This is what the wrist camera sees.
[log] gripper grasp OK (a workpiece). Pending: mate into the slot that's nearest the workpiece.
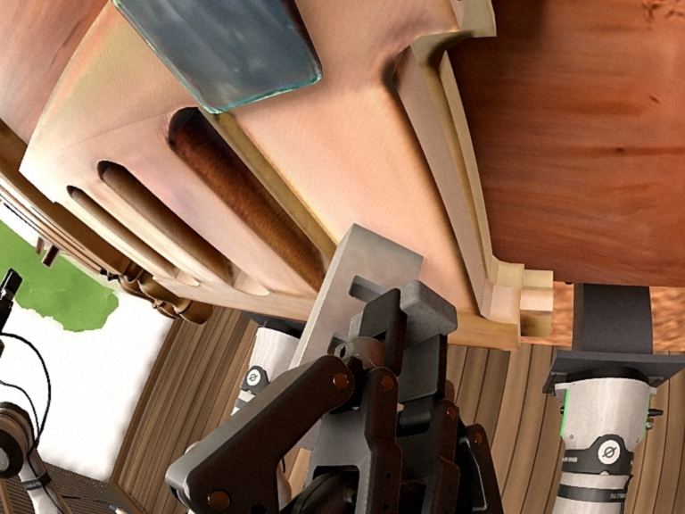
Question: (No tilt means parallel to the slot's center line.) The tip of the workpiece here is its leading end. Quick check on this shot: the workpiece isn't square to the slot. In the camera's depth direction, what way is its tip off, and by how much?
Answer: Toward the camera, 25°
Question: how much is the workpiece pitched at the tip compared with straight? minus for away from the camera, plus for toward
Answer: +25°
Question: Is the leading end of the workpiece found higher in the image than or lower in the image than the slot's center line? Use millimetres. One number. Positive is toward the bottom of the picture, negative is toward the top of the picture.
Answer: -2.6
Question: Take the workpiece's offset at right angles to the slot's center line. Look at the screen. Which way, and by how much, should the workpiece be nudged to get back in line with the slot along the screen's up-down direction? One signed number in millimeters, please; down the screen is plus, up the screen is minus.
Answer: +2.6 mm
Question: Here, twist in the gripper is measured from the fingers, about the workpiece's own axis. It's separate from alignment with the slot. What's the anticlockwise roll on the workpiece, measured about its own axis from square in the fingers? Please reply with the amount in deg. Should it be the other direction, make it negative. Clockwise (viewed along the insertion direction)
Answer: 1
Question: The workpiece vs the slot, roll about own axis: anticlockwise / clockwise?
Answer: anticlockwise
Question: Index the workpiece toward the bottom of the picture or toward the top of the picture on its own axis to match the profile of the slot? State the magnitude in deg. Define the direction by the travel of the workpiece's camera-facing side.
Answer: 2° up
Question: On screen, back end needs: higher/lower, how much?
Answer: Lower, 5°
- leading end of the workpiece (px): (370, 341)
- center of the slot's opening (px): (354, 352)
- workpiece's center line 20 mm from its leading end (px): (400, 325)
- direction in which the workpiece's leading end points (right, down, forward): [-0.61, 0.50, 0.61]
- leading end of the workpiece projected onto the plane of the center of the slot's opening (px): (352, 348)
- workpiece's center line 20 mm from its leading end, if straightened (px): (387, 334)
